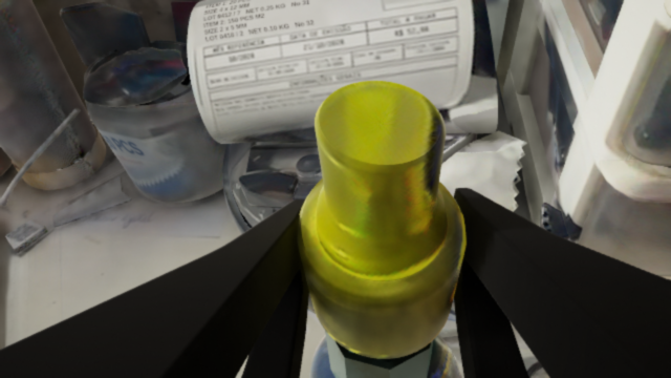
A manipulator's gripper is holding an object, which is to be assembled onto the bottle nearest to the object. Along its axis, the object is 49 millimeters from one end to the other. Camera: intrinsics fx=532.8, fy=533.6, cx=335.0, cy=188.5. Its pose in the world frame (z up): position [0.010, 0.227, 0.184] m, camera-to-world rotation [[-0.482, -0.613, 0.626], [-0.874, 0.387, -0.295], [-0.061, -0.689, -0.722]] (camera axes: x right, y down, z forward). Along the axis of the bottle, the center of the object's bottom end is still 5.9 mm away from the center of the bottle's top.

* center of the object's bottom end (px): [380, 289]
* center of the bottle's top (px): [381, 314]

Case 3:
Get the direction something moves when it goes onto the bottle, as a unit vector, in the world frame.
[0.00, 0.00, -1.00]
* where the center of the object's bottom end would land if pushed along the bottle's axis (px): [380, 305]

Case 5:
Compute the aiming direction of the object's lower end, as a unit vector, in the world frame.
[0.10, -0.07, -0.99]
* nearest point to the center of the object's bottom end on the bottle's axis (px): [381, 299]

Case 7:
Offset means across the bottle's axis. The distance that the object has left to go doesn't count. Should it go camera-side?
Yes.

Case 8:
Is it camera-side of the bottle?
No.
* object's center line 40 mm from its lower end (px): [379, 164]

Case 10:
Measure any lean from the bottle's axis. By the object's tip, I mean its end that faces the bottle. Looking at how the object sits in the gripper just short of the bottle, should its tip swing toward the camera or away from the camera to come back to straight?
Its tip should swing 7.2° toward the camera.

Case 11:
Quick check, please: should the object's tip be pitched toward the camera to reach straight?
Yes

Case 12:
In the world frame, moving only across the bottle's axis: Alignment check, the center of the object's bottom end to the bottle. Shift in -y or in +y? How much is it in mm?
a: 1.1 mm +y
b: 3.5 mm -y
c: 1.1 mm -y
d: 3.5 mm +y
a

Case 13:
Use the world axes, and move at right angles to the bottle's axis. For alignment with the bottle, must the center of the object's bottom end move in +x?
no
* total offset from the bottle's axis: 2.2 mm
